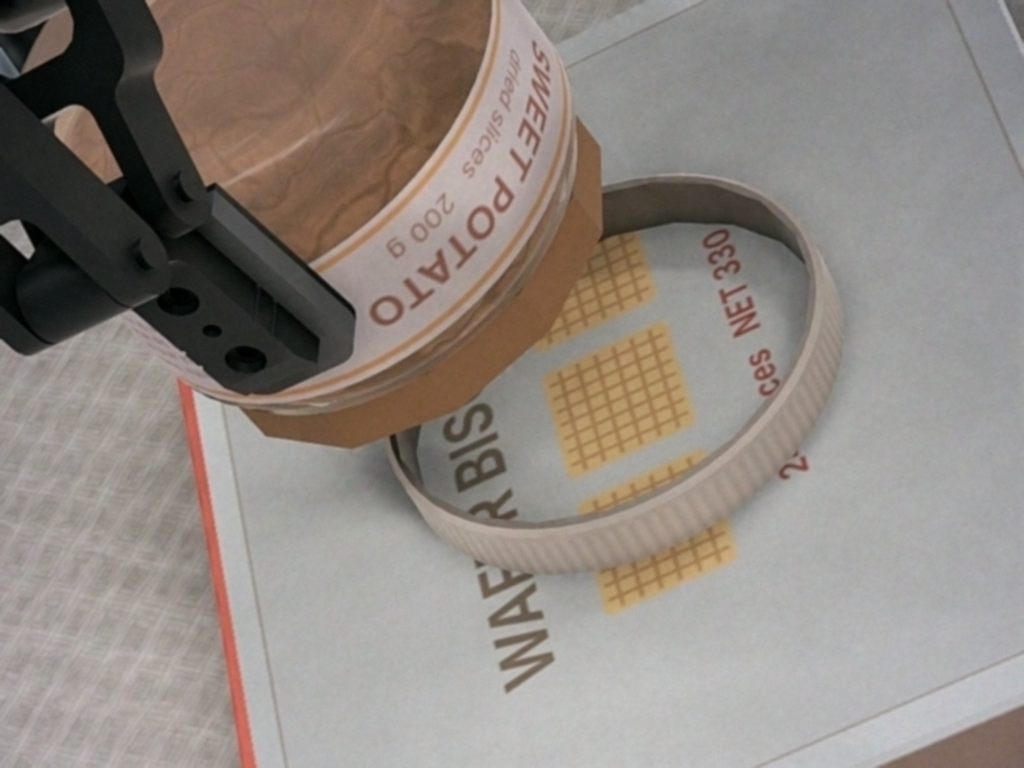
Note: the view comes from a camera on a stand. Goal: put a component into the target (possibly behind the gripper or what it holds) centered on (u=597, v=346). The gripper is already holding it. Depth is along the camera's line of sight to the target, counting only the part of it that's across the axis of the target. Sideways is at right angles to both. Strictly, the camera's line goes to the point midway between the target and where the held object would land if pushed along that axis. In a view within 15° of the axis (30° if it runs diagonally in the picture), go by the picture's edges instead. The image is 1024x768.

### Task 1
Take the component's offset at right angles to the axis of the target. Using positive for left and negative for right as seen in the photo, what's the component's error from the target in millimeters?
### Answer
+20.4 mm
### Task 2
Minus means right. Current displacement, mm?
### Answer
20.4 mm
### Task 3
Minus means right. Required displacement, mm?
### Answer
-20.4 mm
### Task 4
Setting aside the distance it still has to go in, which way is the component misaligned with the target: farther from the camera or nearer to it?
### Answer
Farther
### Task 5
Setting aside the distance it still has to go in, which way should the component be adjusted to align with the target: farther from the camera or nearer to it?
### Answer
Nearer
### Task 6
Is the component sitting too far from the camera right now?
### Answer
Yes
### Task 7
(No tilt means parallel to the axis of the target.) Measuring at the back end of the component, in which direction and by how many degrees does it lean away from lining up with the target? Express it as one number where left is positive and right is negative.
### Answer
+7°
